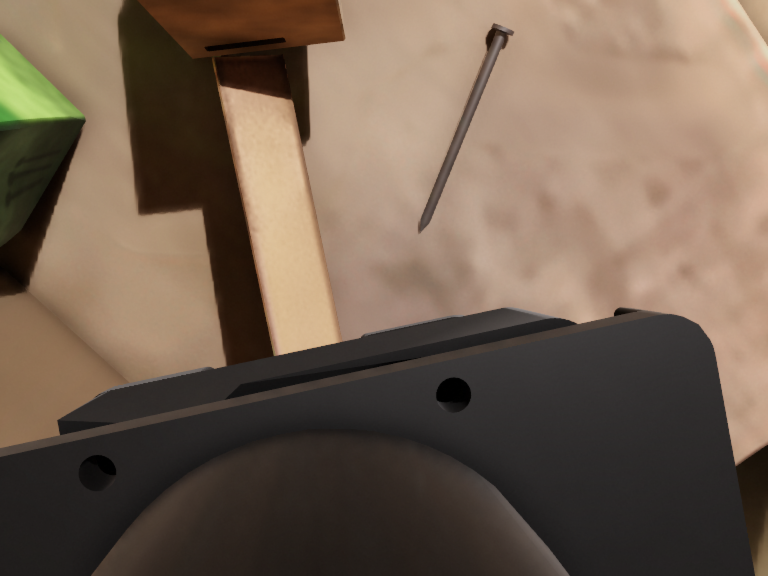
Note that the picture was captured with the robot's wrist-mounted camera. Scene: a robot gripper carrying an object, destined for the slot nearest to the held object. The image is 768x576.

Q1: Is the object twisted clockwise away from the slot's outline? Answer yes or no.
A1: Yes
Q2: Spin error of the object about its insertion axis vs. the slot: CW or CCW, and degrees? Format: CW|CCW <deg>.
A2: CW 28.8
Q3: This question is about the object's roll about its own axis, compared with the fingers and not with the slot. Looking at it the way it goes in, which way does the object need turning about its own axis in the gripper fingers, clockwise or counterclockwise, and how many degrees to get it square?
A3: 23.9° counterclockwise
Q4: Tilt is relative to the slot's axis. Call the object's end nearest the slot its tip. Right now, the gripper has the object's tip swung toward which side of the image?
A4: Left
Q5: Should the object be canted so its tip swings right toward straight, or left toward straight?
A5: Right
